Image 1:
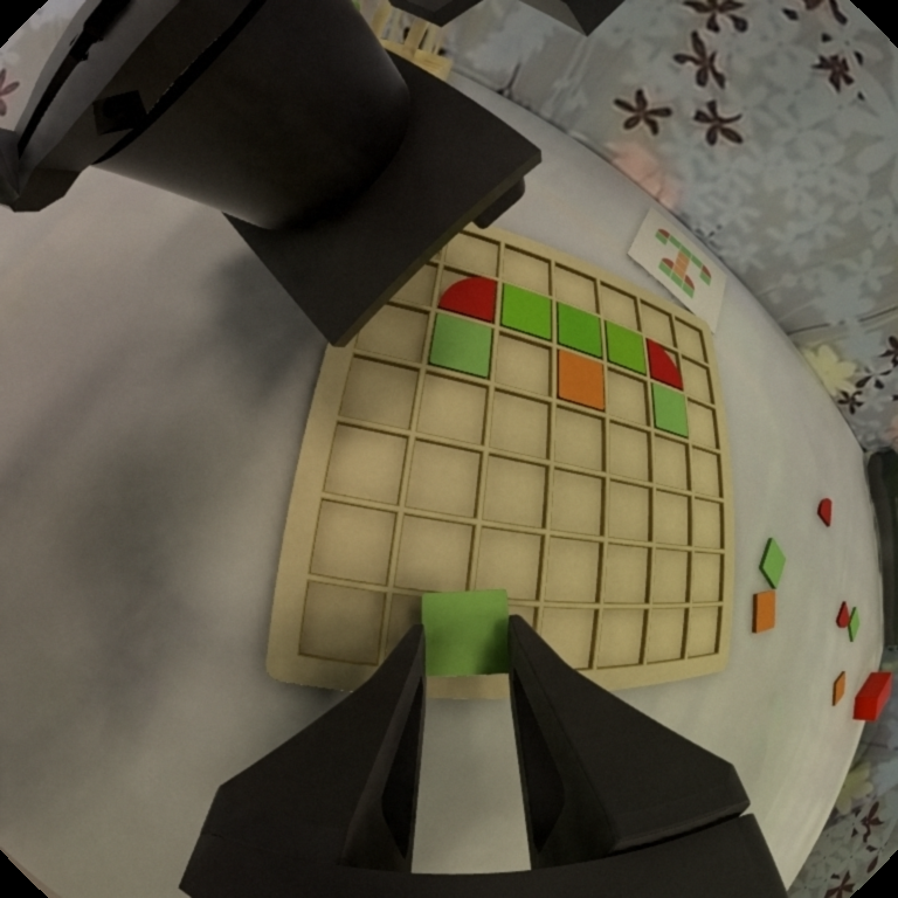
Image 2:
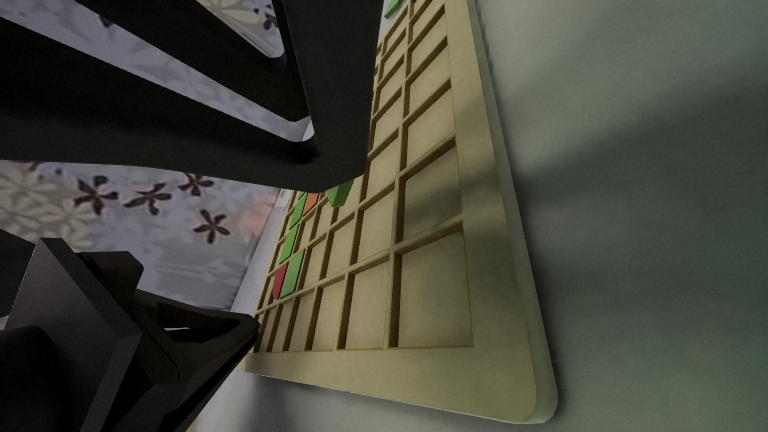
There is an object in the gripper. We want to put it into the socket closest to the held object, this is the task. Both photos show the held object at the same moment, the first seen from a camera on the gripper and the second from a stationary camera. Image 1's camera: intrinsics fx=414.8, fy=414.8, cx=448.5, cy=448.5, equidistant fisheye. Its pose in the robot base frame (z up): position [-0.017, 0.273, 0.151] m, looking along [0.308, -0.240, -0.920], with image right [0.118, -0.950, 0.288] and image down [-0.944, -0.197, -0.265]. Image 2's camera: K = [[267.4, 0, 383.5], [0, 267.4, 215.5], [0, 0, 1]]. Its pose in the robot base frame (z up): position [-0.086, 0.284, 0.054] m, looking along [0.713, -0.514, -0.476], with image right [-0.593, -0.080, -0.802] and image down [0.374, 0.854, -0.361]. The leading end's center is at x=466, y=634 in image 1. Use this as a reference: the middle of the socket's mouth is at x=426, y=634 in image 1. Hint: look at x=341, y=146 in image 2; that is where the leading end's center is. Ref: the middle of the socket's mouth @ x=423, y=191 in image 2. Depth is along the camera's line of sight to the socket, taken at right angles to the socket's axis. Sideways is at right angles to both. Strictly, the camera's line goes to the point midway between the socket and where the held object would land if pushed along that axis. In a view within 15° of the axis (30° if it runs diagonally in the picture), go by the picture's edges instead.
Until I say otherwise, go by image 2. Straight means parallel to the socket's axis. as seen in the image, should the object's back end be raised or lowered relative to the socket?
it should be raised.
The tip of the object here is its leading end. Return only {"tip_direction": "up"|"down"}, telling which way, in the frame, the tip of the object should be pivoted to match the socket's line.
{"tip_direction": "down"}
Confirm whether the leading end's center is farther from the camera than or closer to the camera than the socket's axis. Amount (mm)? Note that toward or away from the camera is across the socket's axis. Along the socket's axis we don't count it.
Farther, 7 mm
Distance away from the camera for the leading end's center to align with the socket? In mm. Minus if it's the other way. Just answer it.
-7
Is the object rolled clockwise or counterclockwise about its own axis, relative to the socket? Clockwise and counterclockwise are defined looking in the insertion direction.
Counterclockwise
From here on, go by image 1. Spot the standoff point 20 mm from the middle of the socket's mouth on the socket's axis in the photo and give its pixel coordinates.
x=442, y=644
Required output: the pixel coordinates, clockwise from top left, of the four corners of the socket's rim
x=393, y=594, x=466, y=602, x=458, y=671, x=384, y=666
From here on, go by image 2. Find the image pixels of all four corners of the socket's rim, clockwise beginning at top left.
x=399, y=177, x=454, y=135, x=460, y=212, x=394, y=243
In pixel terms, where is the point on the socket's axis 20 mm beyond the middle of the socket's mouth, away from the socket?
x=369, y=161
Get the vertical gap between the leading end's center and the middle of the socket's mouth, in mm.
27 mm
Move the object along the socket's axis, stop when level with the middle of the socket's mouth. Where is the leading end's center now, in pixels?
x=413, y=185
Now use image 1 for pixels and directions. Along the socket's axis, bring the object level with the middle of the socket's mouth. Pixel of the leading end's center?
x=441, y=622
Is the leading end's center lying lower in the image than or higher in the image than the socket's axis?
Higher
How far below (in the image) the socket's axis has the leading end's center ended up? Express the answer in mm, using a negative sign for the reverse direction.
-4
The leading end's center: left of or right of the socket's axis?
Right
